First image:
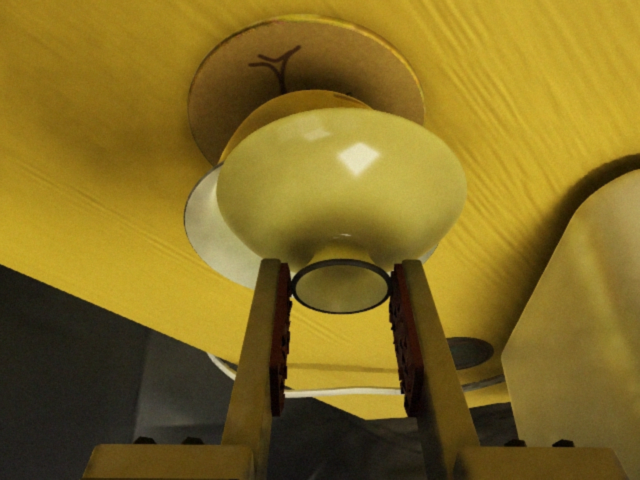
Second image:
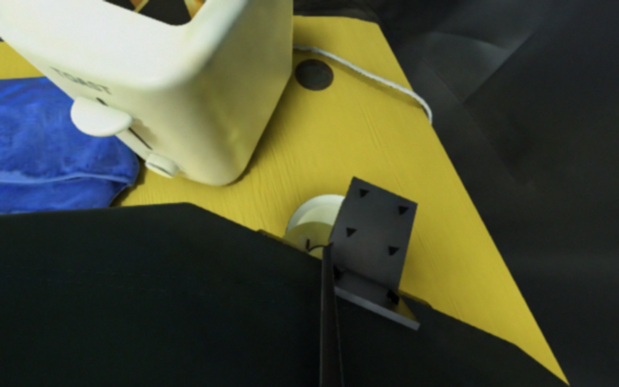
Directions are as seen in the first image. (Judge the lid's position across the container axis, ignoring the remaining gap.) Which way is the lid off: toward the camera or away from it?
Toward the camera, 27 mm.
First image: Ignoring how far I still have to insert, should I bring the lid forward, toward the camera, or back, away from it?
I should bring it back.
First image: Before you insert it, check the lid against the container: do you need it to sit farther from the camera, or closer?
Farther
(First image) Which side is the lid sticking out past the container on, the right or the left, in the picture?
right
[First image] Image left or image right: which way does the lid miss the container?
Image right
